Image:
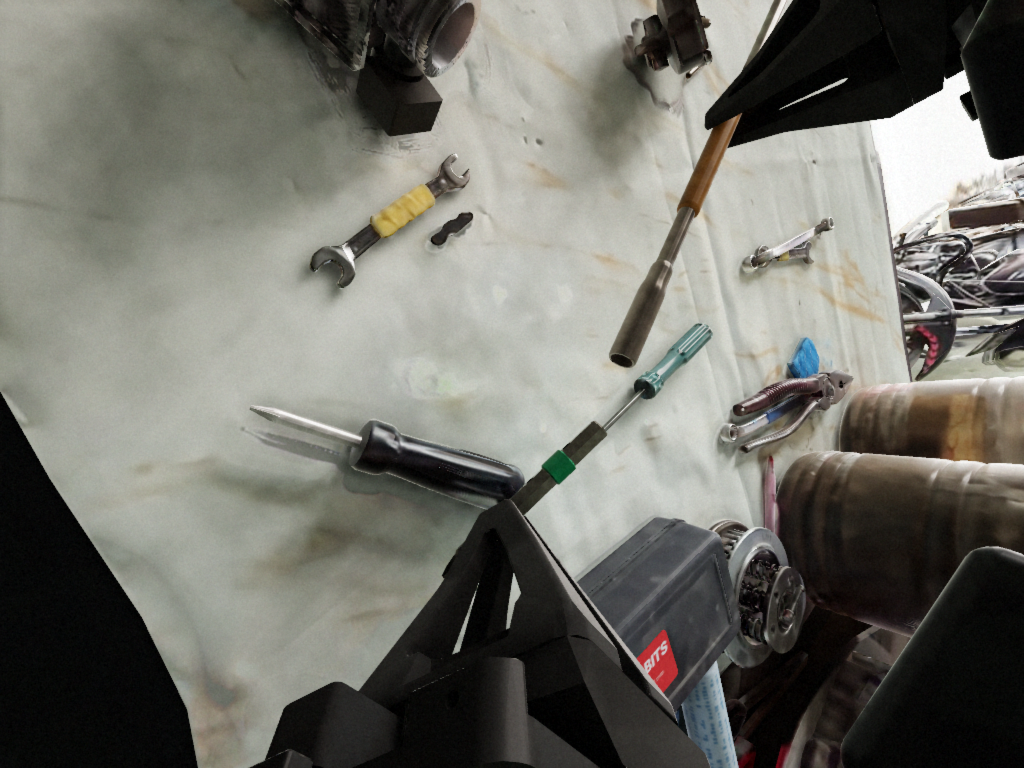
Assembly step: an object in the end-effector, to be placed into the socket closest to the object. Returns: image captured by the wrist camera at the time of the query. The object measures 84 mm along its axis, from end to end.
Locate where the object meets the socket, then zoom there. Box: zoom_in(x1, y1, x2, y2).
zoom_in(510, 310, 720, 520)
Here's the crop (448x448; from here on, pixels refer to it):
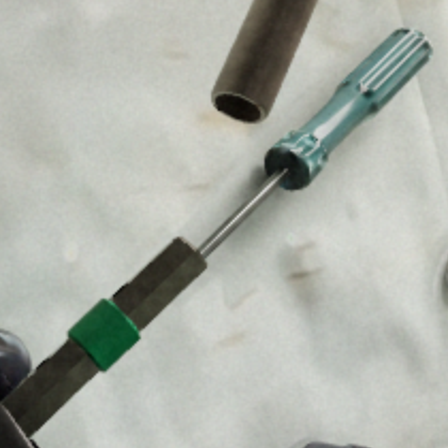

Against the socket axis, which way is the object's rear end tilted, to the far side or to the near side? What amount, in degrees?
far side, 4°

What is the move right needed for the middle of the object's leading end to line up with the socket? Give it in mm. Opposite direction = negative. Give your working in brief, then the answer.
Leading end at (192, 250), socket at (237, 107)
Gap along the axis ≈ 31.5 mm
Pushed straight in, it lands at (252, 113)
Its miss has a component of 15.6 px right
Scale that way ≈ 5.08 px/mm
Offset = 15.6 / 5.08 = 3.1 mm
Answer: -3.1

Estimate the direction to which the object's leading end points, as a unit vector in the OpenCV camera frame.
[0.74, -0.66, 0.15]

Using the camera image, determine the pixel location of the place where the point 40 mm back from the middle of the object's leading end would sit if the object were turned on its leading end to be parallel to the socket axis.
(106, 446)
